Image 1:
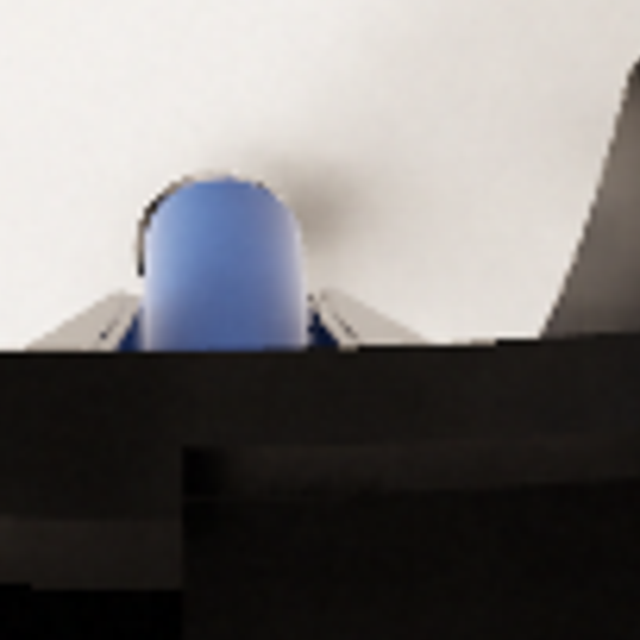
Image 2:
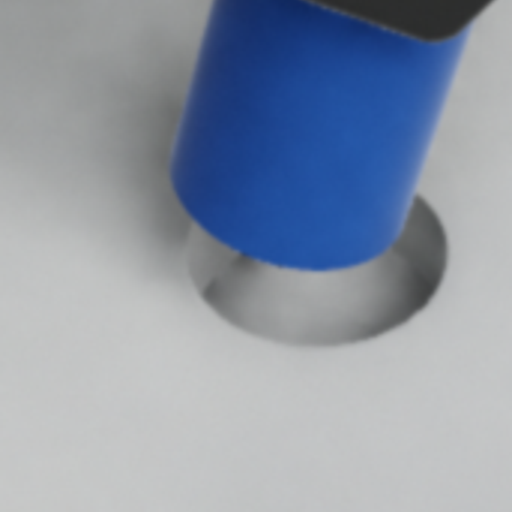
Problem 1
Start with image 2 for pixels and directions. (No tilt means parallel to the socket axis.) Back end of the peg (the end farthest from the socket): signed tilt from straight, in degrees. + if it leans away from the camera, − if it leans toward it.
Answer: 2.1°

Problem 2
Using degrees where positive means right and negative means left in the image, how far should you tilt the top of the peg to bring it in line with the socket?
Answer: -15.0°

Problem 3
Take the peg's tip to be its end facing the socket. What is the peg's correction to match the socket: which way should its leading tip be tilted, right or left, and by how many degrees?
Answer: Right, 15.0 degrees

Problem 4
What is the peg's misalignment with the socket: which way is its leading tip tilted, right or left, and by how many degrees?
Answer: Left, 15.0 degrees

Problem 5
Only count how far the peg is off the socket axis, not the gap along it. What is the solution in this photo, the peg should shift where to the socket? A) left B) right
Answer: B

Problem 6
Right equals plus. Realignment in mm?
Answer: 1.8 mm
